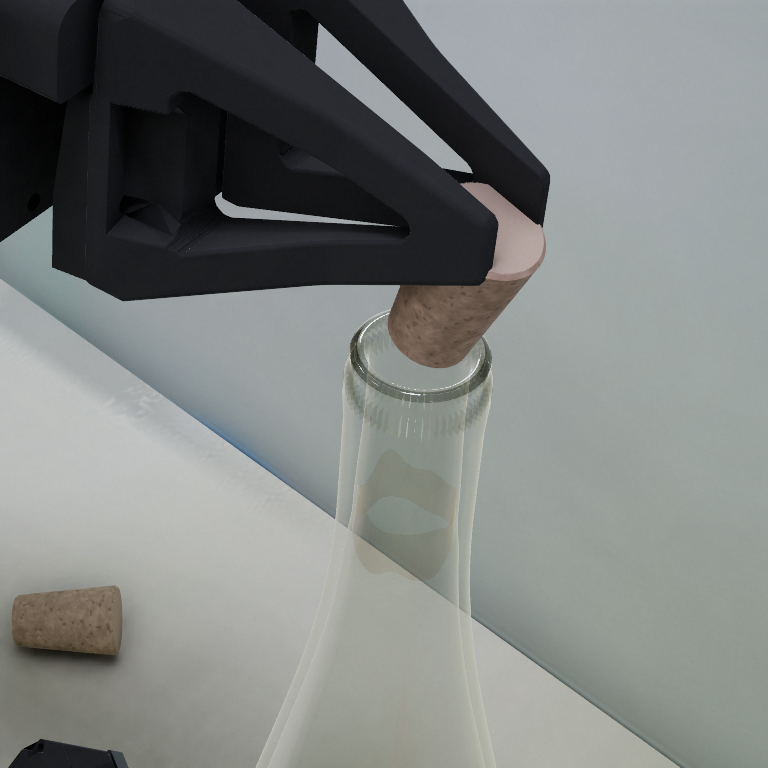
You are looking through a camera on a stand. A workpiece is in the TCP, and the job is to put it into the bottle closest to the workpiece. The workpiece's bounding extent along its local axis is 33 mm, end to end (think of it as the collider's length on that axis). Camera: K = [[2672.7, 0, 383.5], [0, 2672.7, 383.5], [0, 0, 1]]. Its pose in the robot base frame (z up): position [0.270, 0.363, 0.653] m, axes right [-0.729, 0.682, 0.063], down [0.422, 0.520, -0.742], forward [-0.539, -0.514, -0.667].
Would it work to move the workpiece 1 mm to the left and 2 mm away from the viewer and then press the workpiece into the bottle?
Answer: Not yet. Tilt the workpiece's tail end 16.6 deg to the left and 9.3 deg away from the viewer, pivoting on its lower end. Then make that move, and guide it straight in.
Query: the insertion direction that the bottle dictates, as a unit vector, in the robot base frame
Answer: [0.00, 0.00, -1.00]
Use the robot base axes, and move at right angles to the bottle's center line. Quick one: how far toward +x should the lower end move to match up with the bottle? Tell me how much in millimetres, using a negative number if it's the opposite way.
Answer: -1
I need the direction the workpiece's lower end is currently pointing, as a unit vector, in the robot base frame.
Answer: [0.08, -0.31, -0.95]
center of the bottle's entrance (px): [421, 349]
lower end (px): [427, 335]
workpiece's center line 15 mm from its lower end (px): [454, 288]
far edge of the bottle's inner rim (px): [424, 312]
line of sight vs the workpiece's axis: 42.8 deg
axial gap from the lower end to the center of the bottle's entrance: 5 mm
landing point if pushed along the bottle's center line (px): [425, 355]
